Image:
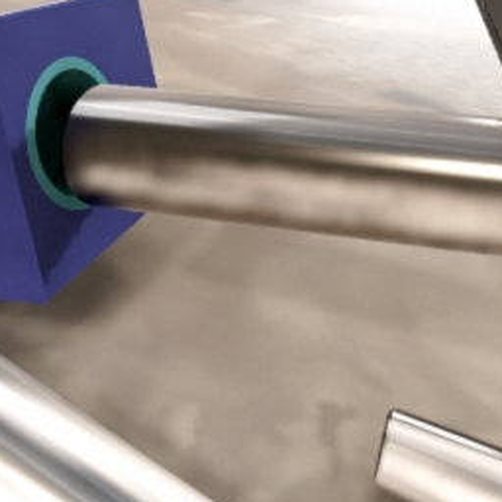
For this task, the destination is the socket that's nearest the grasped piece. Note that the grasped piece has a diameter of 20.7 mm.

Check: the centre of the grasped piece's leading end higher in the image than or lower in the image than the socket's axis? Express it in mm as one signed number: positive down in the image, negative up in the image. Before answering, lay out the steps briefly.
Leading end at (101, 144), socket at (78, 132)
Gap along the axis ≈ 4.0 mm
Pushed straight in, it lands at (82, 145)
Its miss has a component of 13.8 px down in the image
Scale that way ≈ 5.74 px/mm
Offset = 13.8 / 5.74 = 2.4 mm
Answer: 2.4
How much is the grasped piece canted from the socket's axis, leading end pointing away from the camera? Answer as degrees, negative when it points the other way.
2
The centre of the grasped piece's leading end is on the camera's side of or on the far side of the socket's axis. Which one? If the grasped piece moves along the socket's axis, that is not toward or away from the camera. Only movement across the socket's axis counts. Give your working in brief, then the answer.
Leading end at (101, 144), socket at (78, 132)
Gap along the axis ≈ 4.0 mm
Pushed straight in, it lands at (82, 145)
Its miss has a component of 3.1 px away from the camera
Scale that way ≈ 3.51 px/mm
Offset = 3.1 / 3.51 = 0.9 mm
Answer: Far side
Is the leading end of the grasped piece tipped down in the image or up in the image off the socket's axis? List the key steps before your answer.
Leading end at (101, 144)
50 mm back along its center line: (401, 175)
If it were straight, that would be at (402, 124)
The difference has a component of 50.2 px down in the image
At about 7.58 px/mm, that's 50.2 / 7.58 = 6.6 mm
Its tail end leans asin(6.6 / 50) = 8° that way, so its leading end points up in the image
Answer: Up
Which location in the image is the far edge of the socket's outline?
(114, 130)
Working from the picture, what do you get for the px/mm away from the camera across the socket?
3.5
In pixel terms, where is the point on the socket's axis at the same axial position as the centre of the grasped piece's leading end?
(97, 130)
